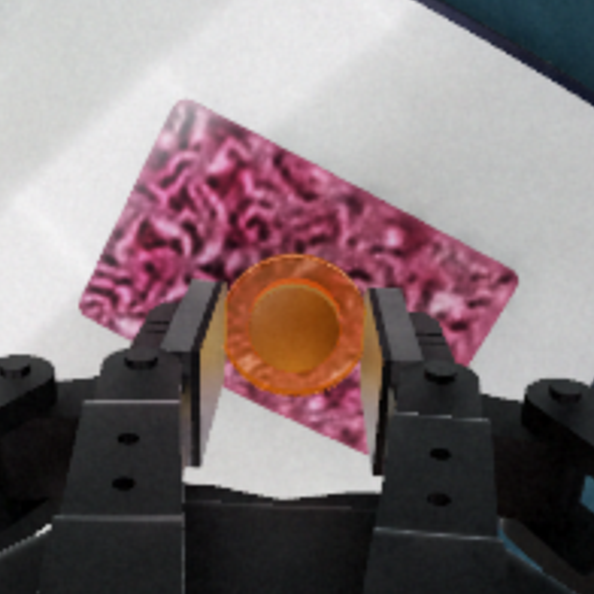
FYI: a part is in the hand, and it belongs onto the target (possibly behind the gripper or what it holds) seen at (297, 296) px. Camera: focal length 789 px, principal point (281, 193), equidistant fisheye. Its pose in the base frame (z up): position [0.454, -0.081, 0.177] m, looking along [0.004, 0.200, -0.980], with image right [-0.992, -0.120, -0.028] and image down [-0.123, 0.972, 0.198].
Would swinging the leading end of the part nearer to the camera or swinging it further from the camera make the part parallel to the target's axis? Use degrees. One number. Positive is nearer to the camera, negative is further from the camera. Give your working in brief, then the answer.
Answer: If it were straight, the part would be seen about 21° from end-on
It's seen about 19° from end-on
Its rear end leans 21 - 19 = 2° nearer to the camera, so its leading end points further from the camera
So: 2
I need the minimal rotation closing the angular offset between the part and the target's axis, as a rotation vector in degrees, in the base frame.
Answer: [-1, 0, 0]
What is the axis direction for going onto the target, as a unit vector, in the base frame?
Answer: [0.00, 0.00, -1.00]
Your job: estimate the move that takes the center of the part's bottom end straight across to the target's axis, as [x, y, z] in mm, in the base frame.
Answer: [-0.4, 0.4, 0.0]
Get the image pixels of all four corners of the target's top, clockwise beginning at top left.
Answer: (179, 92), (524, 275), (399, 470), (73, 311)
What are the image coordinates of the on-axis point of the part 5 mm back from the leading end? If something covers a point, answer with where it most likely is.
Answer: (294, 330)
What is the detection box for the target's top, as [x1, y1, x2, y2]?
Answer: [73, 92, 524, 470]
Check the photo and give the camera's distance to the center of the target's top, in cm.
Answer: 17.8 cm
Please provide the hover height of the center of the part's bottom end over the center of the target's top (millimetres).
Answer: 17.2 mm
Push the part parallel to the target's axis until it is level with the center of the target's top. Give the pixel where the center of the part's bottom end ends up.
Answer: (295, 294)
